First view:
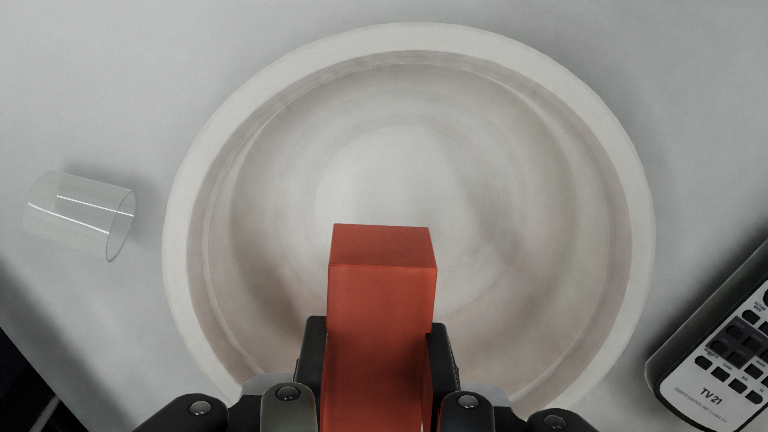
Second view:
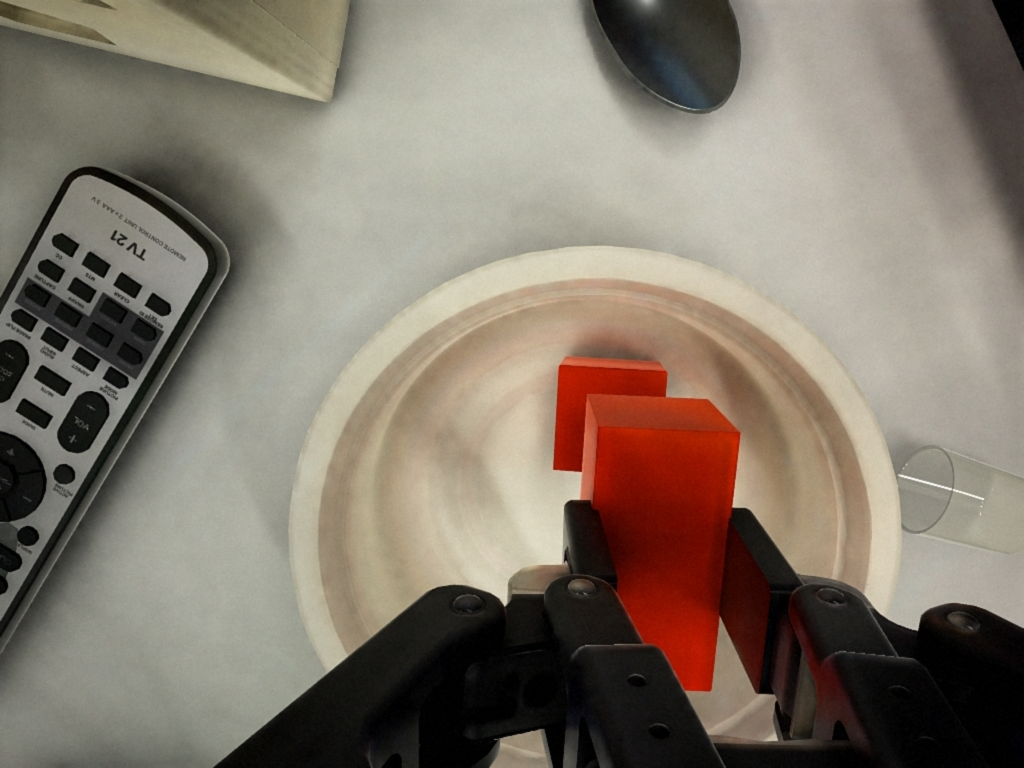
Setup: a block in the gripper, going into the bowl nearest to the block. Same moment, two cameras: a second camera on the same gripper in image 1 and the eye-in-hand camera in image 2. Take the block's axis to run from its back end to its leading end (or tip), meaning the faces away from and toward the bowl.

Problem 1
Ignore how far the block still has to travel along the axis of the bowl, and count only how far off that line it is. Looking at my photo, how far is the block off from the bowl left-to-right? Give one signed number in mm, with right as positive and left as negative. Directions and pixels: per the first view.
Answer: -12.7 mm
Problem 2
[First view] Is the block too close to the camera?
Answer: No.
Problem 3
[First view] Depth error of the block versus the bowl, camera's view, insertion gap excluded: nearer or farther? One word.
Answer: farther
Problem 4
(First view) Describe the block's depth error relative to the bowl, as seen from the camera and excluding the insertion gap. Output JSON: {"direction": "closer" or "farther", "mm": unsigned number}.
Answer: {"direction": "farther", "mm": 10.7}
